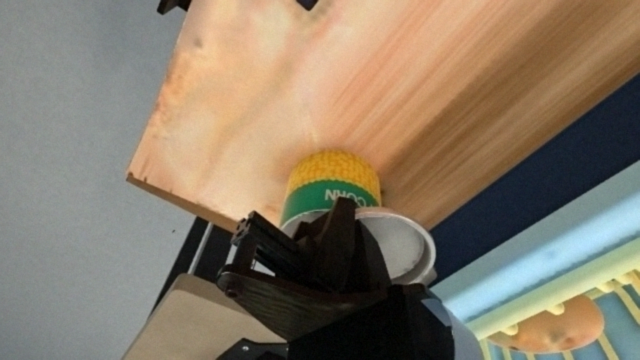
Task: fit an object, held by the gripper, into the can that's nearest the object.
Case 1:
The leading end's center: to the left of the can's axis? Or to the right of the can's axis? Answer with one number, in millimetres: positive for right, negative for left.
22.8
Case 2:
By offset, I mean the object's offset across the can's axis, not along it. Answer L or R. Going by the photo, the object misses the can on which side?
R
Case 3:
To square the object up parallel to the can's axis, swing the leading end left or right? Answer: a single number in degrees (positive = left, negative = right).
-1
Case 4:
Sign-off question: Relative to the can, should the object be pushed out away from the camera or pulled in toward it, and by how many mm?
Out away from the camera, 7.6 mm
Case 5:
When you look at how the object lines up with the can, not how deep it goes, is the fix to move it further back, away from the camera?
Yes
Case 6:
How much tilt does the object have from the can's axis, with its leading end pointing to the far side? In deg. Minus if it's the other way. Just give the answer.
4
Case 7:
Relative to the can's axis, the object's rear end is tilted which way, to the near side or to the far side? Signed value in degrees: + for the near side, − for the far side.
4
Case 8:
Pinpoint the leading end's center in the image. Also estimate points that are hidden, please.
[371, 245]
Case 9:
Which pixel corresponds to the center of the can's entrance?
[329, 248]
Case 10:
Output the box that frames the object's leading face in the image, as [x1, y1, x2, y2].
[320, 206, 424, 279]
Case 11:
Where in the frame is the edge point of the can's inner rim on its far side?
[330, 279]
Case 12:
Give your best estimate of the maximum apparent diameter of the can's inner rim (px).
104
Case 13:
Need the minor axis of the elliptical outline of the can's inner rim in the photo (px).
68
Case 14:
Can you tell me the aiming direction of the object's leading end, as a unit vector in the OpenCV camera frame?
[0.06, -0.59, 0.81]
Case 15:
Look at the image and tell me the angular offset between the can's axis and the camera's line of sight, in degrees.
50
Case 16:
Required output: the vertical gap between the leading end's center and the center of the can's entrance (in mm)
3.4
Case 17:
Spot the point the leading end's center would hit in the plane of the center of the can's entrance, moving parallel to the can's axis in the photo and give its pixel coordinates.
[371, 240]
